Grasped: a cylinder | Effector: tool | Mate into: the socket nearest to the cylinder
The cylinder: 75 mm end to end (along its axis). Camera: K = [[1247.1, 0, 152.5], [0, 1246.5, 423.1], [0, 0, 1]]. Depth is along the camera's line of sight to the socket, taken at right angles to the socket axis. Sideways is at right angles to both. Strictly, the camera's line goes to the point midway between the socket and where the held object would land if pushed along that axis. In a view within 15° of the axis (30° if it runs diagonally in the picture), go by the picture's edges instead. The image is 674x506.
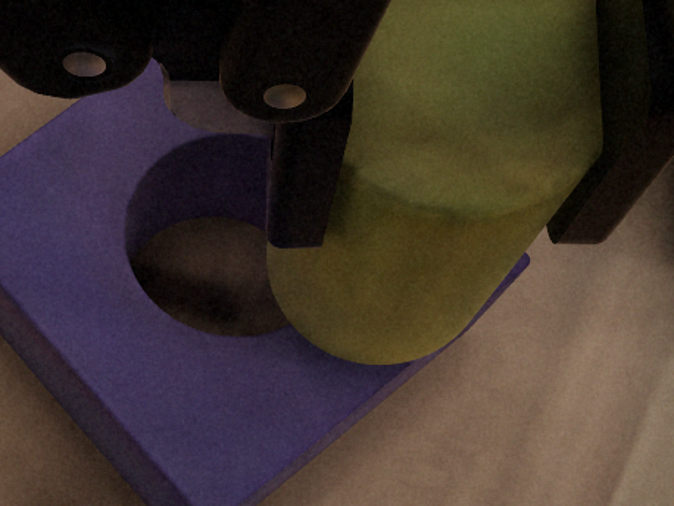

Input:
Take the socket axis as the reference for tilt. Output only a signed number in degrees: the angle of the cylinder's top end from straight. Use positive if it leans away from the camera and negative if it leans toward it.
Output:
-6.6
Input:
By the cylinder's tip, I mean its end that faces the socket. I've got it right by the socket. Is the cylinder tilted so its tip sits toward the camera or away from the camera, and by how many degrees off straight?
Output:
Tip away from the camera, 6.6°
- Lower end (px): (377, 257)
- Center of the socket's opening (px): (234, 232)
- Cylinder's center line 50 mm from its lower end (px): (427, 143)
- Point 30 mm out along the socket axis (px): (256, 152)
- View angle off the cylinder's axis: 18.9°
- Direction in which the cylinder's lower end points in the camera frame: [0.05, 0.17, 0.98]
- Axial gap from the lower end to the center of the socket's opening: 5.0 mm
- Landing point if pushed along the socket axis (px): (371, 268)
